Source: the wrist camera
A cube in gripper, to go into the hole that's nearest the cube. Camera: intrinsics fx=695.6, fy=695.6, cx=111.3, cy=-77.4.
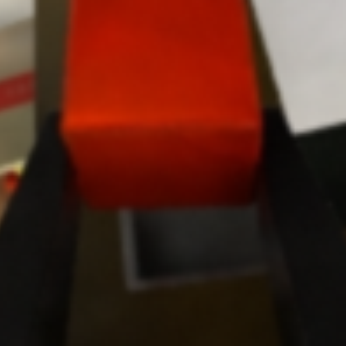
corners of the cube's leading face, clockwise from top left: (92, 72), (239, 66), (256, 208), (85, 211)
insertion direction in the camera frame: [0.11, 0.70, 0.71]
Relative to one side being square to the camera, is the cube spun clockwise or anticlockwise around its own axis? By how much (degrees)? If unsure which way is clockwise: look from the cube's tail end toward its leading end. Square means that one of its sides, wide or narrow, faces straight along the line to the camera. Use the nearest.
clockwise, 4°
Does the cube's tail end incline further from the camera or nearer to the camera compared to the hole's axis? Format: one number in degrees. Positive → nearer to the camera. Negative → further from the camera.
0
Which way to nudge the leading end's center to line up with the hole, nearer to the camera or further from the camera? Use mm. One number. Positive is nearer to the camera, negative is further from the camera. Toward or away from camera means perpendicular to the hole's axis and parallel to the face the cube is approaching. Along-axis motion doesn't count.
-0.5
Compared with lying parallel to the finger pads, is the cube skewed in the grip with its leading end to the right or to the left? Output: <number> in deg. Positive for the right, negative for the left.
1
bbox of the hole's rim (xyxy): [120, 126, 287, 281]
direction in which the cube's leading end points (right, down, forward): [0.11, 0.70, 0.71]
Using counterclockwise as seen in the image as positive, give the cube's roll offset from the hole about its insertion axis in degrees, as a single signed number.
-6
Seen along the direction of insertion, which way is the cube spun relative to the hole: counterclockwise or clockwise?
It's spun clockwise.
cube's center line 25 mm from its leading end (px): (158, 59)
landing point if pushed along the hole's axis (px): (174, 202)
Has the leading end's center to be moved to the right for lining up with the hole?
yes
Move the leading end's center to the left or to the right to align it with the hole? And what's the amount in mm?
right, 5.2 mm
